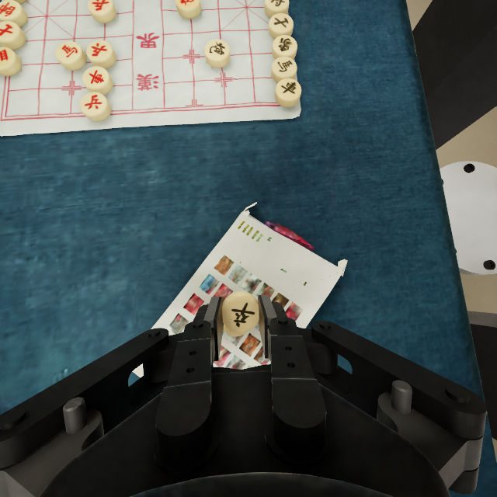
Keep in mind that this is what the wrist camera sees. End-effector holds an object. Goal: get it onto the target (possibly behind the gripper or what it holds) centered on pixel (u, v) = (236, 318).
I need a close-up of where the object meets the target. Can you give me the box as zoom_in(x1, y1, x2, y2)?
zoom_in(200, 250, 300, 350)
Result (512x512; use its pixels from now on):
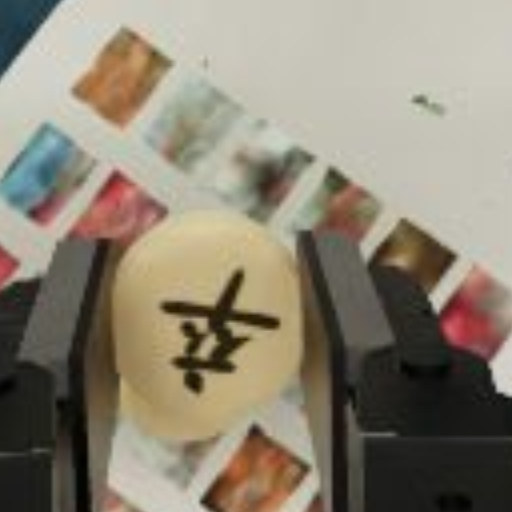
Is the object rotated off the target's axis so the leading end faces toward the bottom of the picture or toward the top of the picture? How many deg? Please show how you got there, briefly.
Leading end at (207, 300)
10 mm back along its center line: (208, 331)
If it were straight, that would be at (206, 306)
The difference has a component of 25.0 px toward the bottom of the picture
At about 8.31 px/mm, that's 25.0 / 8.31 = 3.0 mm
Its back end leans asin(3.0 / 10) = 17° that way, so its leading end points toward the top of the picture
=> up, 17°
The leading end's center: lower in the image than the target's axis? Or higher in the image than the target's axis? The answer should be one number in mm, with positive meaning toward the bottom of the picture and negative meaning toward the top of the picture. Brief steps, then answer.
Leading end at (207, 300), target at (184, 350)
Gap along the axis ≈ 15.3 mm
Pushed straight on, it lands at (208, 292)
Its miss has a component of 58.7 px toward the top of the picture
Scale that way ≈ 7.18 px/mm
Offset = 58.7 / 7.18 = 8.2 mm
=> -8.2
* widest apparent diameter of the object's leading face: 194 px
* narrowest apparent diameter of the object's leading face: 182 px
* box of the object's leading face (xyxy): [110, 207, 303, 391]
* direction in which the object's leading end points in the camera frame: [-0.04, -0.13, 0.99]
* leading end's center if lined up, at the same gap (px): (180, 364)
